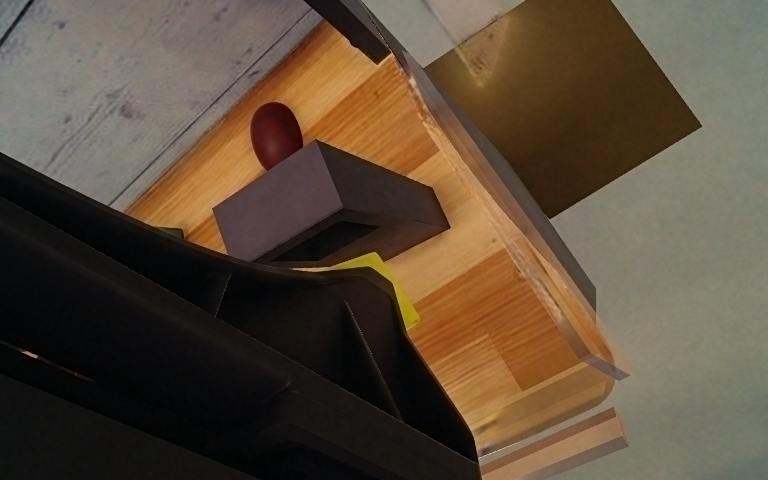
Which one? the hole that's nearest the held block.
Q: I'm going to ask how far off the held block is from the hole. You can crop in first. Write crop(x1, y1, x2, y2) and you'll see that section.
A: crop(160, 170, 430, 440)
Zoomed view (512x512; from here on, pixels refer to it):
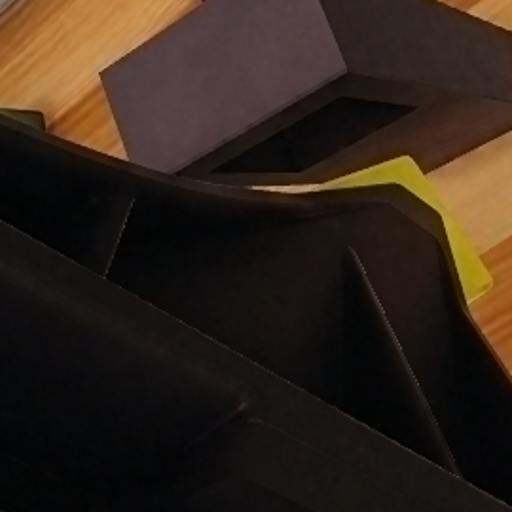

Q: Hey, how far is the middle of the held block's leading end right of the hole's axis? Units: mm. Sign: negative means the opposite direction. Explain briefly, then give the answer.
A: Leading end at (317, 207), hole at (318, 138)
Gap along the axis ≈ 12.2 mm
Pushed straight in, it lands at (294, 148)
Its miss has a component of 26.0 px left
Scale that way ≈ 5.36 px/mm
Offset = 26.0 / 5.36 = 4.9 mm
Answer: -4.9

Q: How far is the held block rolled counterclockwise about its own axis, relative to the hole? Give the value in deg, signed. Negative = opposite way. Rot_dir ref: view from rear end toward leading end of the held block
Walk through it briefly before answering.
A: Across its leading end, its midline runs from (275, 246) to (364, 164)
Matched to the hole, that would run from (263, 250) to (374, 162)
So it's rolled about 13° counterclockwise
Answer: 13

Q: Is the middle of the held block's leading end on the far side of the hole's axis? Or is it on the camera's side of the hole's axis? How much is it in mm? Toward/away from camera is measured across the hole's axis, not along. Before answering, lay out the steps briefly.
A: Leading end at (317, 207), hole at (318, 138)
Gap along the axis ≈ 12.2 mm
Pushed straight in, it lands at (294, 148)
Its miss has a component of 0.1 px towards the camera
Scale that way ≈ 1.33 px/mm
Offset = 0.1 / 1.33 = 0.1 mm
Answer: camera's side, 0.1 mm

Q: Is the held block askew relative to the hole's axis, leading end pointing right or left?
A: left

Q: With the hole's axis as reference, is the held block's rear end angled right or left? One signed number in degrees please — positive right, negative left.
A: 10

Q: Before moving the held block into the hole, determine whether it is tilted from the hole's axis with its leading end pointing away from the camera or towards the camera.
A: away

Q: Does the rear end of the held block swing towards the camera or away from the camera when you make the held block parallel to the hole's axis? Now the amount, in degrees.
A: away, 3°

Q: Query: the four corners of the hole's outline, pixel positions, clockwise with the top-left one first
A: (205, 173), (341, 96), (420, 107), (300, 172)

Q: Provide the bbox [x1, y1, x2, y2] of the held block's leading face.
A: [219, 152, 410, 266]

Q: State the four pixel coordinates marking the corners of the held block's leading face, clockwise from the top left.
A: (219, 266), (310, 179), (410, 152), (323, 229)

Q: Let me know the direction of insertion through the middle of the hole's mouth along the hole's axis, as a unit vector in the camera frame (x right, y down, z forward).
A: [-0.38, -0.90, 0.21]

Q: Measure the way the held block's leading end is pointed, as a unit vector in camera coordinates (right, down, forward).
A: [-0.54, -0.81, 0.23]
